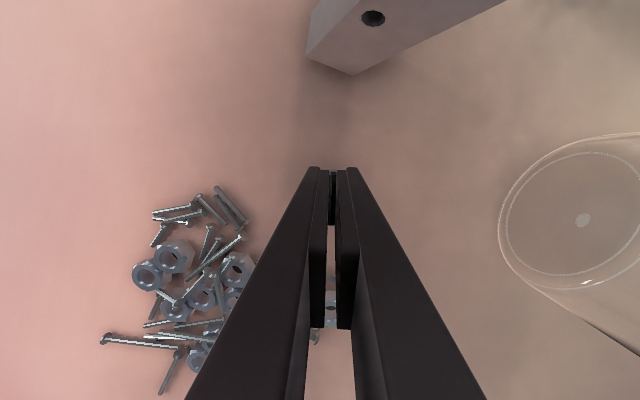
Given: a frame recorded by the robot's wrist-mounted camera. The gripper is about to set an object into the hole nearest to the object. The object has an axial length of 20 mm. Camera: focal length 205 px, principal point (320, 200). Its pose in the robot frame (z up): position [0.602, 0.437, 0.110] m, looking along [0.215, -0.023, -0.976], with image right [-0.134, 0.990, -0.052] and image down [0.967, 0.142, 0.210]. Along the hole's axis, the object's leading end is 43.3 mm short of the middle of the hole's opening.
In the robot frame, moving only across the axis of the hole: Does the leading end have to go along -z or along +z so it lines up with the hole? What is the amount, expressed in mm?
5 mm +z
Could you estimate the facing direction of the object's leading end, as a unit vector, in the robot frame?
[-0.98, -0.12, -0.17]
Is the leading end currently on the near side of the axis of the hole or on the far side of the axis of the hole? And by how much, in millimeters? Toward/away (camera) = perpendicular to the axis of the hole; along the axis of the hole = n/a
5 mm to the far side
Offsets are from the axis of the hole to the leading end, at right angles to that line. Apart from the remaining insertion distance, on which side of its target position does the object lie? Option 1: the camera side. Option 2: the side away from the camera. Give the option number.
2
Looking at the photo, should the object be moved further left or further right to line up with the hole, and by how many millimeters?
Further right, 3 mm
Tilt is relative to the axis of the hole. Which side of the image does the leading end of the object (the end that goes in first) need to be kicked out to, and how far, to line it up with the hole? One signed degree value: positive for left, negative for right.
-10°
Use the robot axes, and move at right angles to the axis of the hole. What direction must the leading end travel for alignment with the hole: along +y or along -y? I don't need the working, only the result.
+y
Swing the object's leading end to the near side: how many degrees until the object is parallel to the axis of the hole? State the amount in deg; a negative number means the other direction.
10
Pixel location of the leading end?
(332, 168)
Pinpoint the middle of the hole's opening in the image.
(373, 19)
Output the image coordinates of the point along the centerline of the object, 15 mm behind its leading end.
(331, 210)
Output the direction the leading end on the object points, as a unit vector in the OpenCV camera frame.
[0.03, -1.00, -0.04]
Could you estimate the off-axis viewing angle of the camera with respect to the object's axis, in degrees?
83
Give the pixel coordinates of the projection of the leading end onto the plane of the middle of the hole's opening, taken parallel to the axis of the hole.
(360, 28)
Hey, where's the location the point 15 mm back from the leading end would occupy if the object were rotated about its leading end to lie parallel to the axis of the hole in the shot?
(325, 208)
